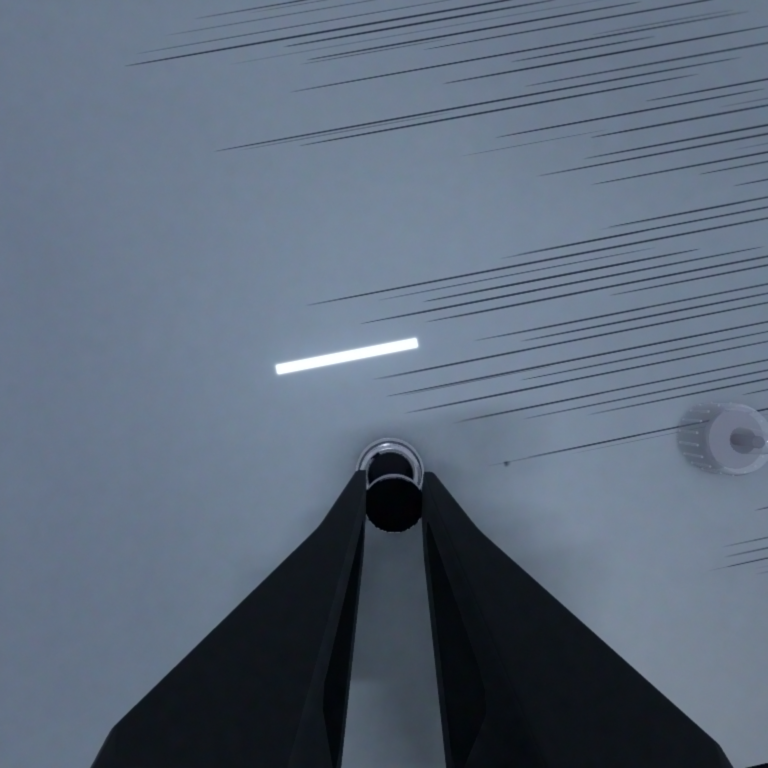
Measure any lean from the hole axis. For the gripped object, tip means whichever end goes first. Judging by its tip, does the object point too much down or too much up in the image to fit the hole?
up

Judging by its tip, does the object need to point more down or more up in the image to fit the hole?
down

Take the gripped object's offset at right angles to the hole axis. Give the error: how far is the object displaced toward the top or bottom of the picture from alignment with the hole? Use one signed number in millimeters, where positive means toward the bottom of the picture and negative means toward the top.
+1.9 mm

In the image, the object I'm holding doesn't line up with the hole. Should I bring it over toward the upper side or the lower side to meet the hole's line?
upper

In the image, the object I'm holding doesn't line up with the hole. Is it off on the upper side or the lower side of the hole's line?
lower
